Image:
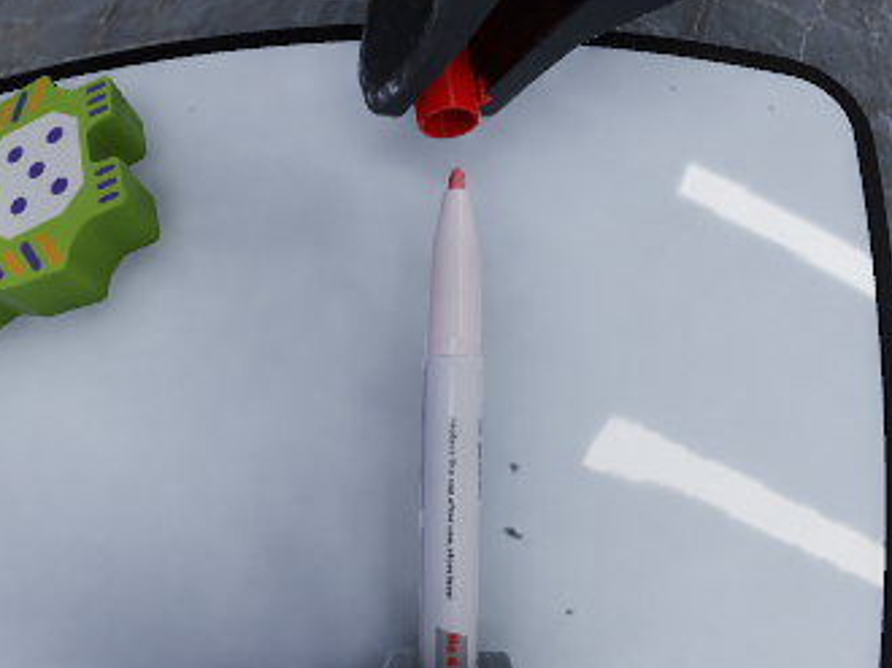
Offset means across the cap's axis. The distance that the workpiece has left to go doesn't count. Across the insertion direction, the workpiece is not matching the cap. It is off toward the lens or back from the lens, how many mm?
Back from the lens, 2.8 mm.

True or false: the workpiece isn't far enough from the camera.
False

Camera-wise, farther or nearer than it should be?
Farther

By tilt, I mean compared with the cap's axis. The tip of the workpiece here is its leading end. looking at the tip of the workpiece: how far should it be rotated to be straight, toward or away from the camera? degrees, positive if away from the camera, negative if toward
+12°

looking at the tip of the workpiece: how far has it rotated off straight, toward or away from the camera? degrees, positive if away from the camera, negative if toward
-12°

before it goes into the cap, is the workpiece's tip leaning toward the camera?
yes

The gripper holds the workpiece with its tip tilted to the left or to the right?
The tip is tilted to the right.
